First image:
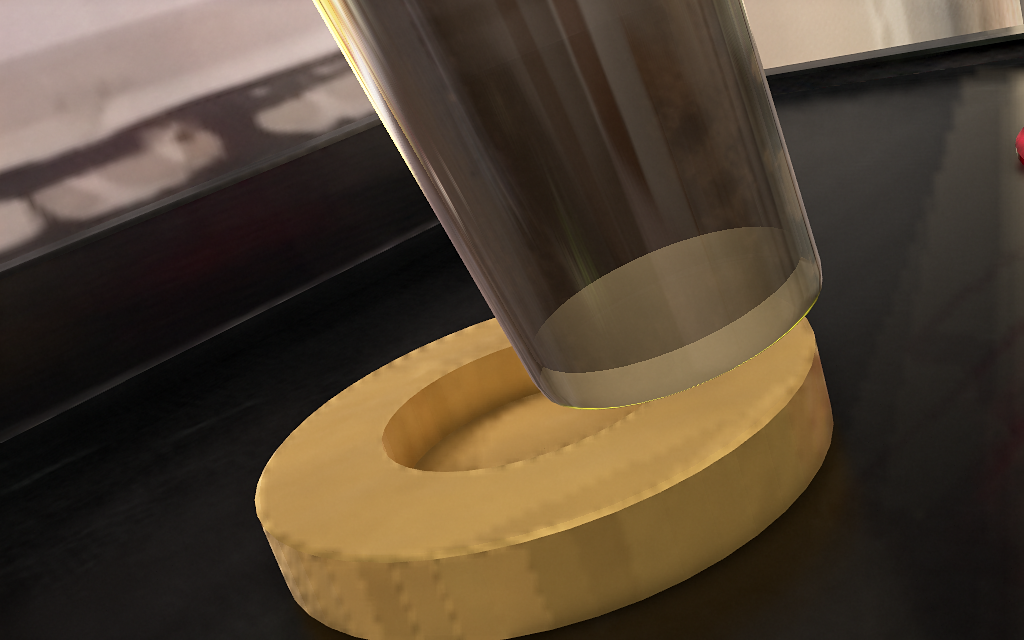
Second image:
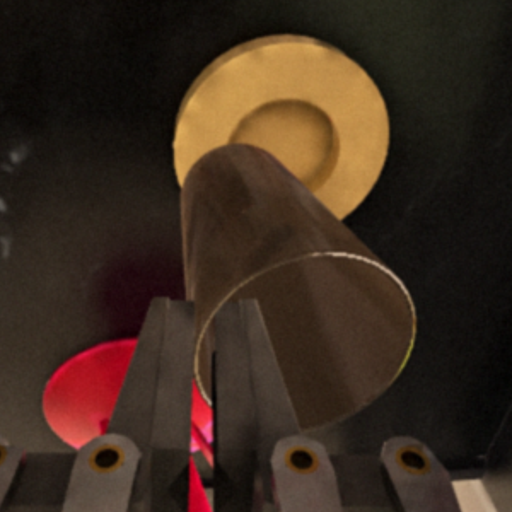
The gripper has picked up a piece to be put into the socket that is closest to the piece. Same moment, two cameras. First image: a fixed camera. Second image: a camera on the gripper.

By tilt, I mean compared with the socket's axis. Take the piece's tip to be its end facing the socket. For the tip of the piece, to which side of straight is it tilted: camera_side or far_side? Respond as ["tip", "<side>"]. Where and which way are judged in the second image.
["tip", "far_side"]
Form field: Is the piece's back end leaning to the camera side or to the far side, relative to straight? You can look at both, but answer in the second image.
The back end leans 5° to the camera side.
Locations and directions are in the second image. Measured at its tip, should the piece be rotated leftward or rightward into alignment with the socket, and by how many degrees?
Rightward, 6°
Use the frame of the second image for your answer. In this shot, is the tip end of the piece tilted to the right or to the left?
It's tilted to the left.
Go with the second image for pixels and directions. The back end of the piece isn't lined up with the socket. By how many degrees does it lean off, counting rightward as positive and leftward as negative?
+6°
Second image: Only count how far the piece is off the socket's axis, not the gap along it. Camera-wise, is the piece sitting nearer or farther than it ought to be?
farther
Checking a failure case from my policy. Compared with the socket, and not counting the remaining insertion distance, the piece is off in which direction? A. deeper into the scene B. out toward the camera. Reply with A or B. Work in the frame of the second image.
A
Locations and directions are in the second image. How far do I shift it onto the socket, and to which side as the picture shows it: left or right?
26.9 mm to the right
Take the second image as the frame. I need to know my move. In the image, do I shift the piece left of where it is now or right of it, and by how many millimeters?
Right of it, 26.9 mm
